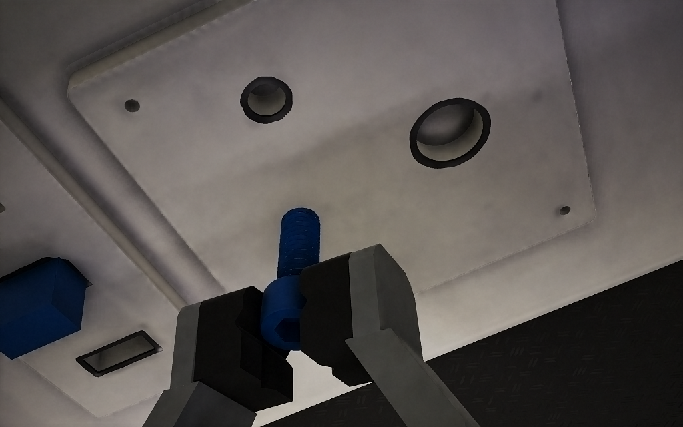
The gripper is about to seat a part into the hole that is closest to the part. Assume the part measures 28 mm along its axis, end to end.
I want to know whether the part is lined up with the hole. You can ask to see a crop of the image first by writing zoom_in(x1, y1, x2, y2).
zoom_in(110, 60, 430, 380)
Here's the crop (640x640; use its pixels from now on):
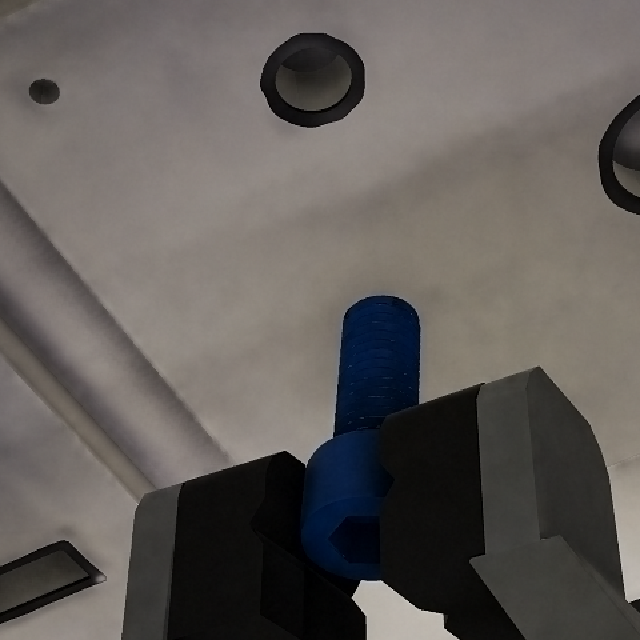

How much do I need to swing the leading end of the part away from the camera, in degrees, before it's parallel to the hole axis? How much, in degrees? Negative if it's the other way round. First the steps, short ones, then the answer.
If it were straight, the part would be seen about 42° from end-on
It's seen about 44° from end-on
Its back end leans 44 - 42 = 2° further from the camera, so its leading end points nearer to the camera
So: 2

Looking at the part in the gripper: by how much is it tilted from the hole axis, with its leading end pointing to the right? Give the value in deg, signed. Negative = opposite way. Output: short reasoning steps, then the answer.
Leading end at (381, 323)
20 mm back along its center line: (373, 471)
If it were straight, that would be at (411, 463)
The difference has a component of 38.4 px to the left
At about 10.71 px/mm, that's 38.4 / 10.71 = 3.6 mm
Its back end leans asin(3.6 / 20) = 10° that way, so its leading end points to the right
So: 10

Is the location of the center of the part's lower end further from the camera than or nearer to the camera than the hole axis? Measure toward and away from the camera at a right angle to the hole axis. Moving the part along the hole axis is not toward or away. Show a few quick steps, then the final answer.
Leading end at (381, 323), hole at (313, 81)
Gap along the axis ≈ 35.0 mm
Pushed straight in, it lands at (342, 137)
Its miss has a component of 60.2 px further from the camera
Scale that way ≈ 7.03 px/mm
Offset = 60.2 / 7.03 = 8.6 mm
So: Further
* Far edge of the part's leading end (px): (387, 351)
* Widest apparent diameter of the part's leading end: 78 px
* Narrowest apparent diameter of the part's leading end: 55 px
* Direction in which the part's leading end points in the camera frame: [-0.01, -0.69, 0.73]
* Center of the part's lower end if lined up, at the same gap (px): (349, 265)
